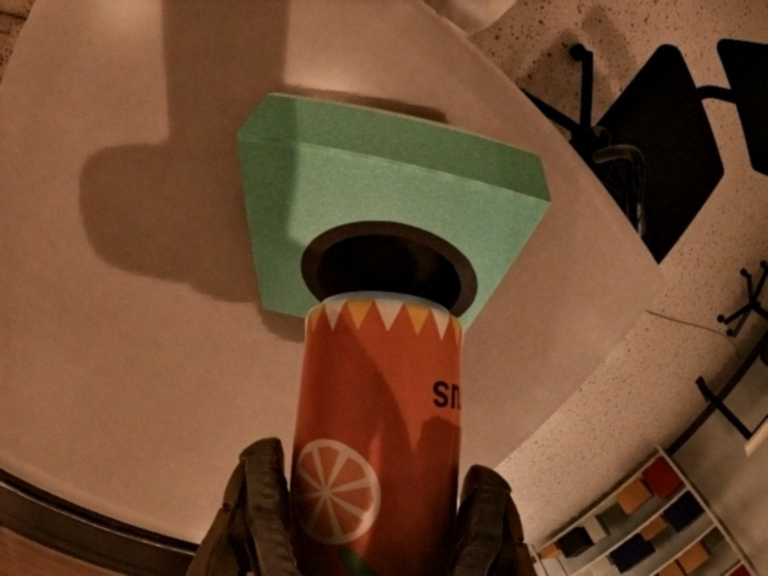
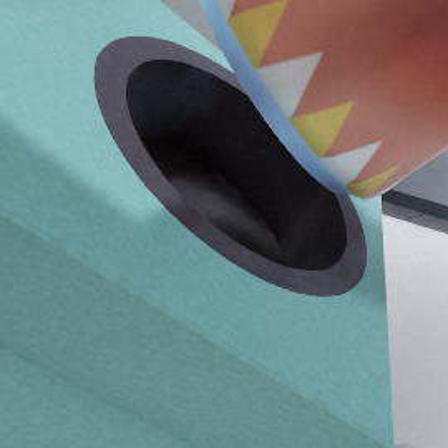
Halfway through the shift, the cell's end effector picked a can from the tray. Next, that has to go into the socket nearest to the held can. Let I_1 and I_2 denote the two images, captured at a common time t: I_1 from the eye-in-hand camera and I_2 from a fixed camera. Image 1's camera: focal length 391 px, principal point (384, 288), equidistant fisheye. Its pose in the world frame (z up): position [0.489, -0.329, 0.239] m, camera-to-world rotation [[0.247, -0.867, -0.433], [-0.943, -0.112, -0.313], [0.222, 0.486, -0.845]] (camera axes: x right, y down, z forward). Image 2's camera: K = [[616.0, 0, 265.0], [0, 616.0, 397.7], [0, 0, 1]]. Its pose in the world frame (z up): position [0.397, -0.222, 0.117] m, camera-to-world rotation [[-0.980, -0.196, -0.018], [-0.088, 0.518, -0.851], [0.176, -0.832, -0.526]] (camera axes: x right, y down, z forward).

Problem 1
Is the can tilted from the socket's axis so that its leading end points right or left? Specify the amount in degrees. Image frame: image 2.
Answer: left, 13°
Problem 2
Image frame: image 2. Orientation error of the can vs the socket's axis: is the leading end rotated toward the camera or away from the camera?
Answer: toward
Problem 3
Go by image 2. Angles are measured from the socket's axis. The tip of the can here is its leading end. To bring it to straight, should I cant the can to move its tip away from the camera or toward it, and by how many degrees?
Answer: Tip away from the camera, 10°
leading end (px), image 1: (384, 311)
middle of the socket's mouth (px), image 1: (387, 285)
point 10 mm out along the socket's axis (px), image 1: (384, 302)
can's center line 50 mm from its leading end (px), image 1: (377, 428)
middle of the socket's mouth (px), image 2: (248, 162)
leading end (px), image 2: (275, 92)
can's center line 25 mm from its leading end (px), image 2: (365, 17)
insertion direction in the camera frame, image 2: [-0.60, 0.49, 0.63]
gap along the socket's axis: 18 mm
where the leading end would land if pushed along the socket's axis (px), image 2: (232, 149)
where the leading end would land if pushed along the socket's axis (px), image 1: (390, 279)
